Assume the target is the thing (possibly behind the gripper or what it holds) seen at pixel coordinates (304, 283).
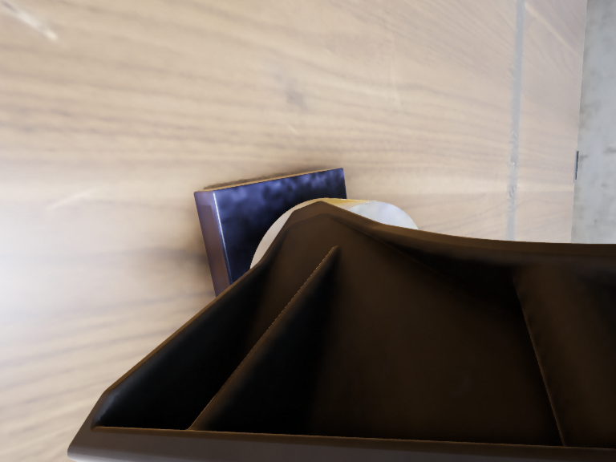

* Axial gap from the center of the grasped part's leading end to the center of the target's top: 10.3 mm
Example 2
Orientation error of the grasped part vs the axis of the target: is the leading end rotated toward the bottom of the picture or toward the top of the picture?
Up
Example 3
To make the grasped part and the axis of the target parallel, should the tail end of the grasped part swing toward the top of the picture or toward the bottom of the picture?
Up
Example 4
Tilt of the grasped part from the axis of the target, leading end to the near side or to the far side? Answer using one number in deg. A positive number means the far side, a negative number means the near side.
1.0
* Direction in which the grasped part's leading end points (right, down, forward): [-0.60, -0.12, 0.79]
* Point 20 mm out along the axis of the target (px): (336,294)
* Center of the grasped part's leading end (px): (320,279)
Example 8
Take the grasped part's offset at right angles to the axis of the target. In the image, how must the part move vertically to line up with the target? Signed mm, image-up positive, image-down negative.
-3.6 mm
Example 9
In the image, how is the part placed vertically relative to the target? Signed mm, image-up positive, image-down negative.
+3.6 mm
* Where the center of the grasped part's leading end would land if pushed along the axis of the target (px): (304,275)
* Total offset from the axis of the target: 3.7 mm
